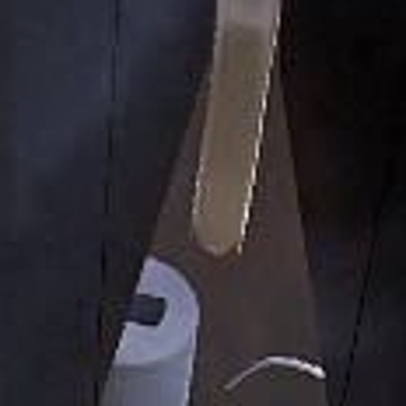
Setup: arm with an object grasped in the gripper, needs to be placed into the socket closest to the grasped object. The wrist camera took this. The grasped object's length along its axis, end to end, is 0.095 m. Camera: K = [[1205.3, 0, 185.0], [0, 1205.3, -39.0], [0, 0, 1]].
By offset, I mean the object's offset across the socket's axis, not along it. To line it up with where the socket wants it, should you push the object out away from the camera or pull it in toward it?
Pull in

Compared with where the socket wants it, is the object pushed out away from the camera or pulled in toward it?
Pushed out

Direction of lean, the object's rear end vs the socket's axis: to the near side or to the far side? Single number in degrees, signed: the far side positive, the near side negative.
0

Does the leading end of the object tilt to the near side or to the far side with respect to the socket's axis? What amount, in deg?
0 deg

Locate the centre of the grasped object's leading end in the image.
(215, 253)

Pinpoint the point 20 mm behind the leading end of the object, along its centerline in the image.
(233, 126)

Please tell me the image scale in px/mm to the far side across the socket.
6.5

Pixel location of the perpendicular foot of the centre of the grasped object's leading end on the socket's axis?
(134, 253)

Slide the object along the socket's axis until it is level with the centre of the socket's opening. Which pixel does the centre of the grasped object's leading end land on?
(207, 307)

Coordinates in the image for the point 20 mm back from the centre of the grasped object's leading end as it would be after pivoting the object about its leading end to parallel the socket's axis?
(234, 125)
